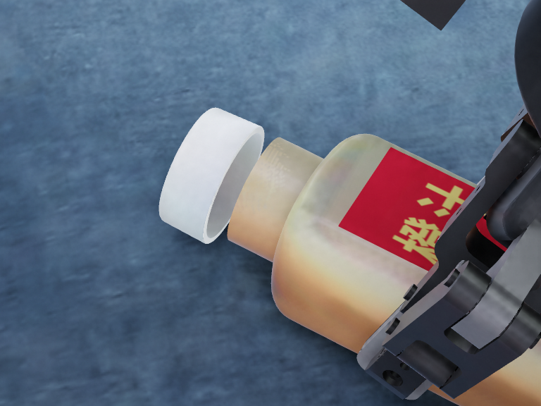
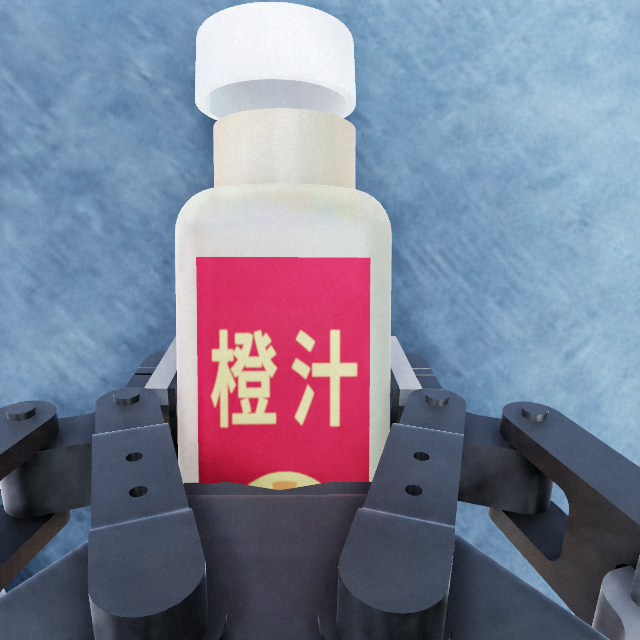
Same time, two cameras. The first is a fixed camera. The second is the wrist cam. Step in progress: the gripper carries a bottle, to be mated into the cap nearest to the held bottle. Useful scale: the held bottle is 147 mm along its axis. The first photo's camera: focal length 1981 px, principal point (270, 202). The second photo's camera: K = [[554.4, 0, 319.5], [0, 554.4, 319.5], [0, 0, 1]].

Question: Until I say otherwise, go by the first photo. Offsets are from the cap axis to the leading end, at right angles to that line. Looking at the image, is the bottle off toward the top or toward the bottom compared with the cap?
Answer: It's off toward the top of the image.

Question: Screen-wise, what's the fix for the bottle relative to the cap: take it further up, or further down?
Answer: Take it further down on the screen.

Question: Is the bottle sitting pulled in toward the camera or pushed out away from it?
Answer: Pushed out away from the camera, 1 mm.

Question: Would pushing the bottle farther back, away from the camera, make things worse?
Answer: Yes

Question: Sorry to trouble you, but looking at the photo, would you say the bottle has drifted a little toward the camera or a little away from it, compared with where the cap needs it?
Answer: away
